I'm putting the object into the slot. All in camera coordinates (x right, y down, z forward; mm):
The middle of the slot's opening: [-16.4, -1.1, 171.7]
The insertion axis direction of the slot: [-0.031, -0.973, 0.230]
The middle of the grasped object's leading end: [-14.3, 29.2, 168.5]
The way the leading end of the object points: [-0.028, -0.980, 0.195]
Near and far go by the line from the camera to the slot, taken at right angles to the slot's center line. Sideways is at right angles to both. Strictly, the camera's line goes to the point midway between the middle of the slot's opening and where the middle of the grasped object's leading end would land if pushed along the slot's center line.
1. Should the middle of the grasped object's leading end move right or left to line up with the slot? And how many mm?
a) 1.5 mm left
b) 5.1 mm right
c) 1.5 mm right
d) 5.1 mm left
a
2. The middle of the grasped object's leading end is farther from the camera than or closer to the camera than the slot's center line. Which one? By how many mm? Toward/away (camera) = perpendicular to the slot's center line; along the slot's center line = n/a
3.7 mm farther
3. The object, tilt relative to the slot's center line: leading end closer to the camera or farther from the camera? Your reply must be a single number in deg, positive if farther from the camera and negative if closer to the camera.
-2
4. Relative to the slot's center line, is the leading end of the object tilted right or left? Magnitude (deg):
0°
